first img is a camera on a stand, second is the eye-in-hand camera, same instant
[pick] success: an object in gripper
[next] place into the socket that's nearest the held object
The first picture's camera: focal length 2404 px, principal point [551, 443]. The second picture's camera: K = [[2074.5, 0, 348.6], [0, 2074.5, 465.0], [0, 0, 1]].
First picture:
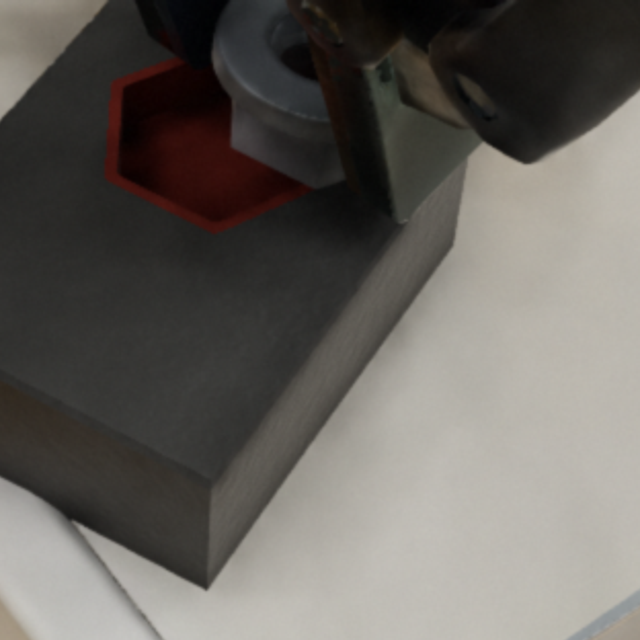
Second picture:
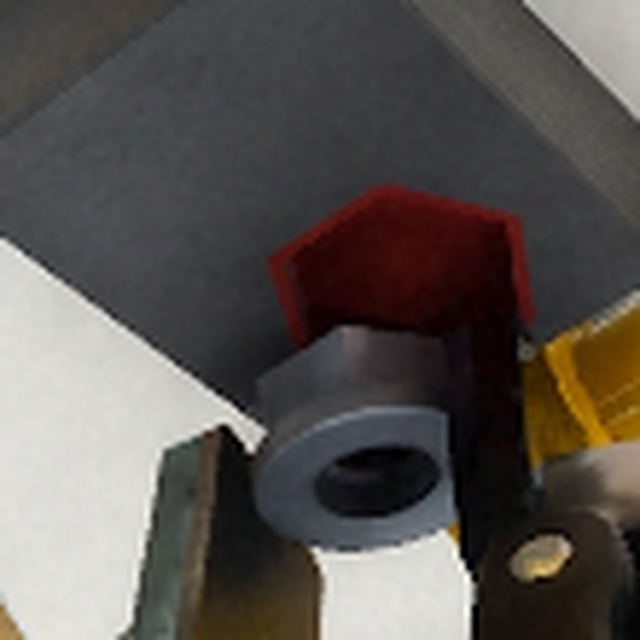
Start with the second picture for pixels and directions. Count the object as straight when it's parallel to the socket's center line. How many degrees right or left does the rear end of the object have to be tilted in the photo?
4° left.
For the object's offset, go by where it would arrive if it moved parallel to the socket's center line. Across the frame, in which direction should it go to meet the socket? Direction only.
right
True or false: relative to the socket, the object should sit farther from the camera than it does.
False
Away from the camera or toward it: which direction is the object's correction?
Toward the camera.
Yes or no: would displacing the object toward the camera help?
Yes
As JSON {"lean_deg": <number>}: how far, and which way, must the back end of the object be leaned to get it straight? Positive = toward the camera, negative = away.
{"lean_deg": 5}
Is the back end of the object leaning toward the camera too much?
No
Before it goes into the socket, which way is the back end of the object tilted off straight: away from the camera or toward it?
The back end is tilted 5° away from the camera.
